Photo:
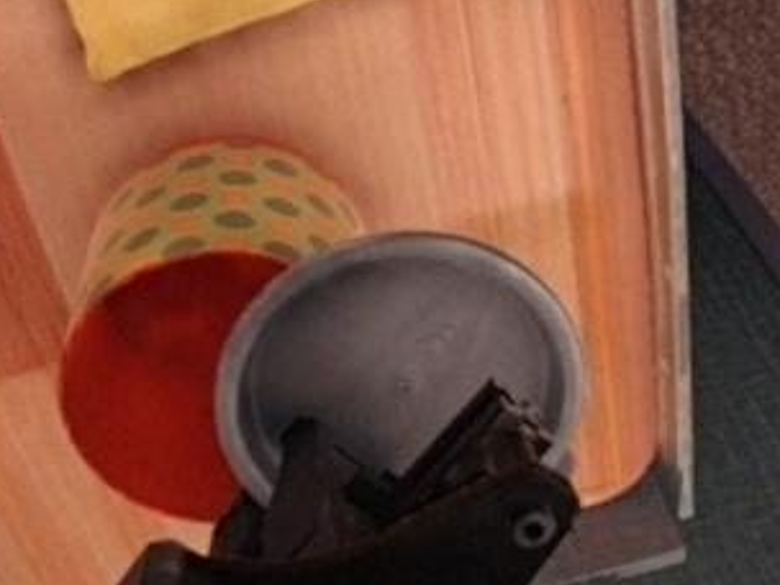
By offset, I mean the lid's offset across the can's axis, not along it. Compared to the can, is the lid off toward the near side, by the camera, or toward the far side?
Toward the near side, 4.3 mm.
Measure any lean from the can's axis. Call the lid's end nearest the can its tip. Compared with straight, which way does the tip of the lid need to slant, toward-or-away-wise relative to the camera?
Toward the camera
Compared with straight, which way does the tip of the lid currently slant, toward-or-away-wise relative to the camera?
Away from the camera
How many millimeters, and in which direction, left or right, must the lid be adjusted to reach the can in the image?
32.4 mm, left
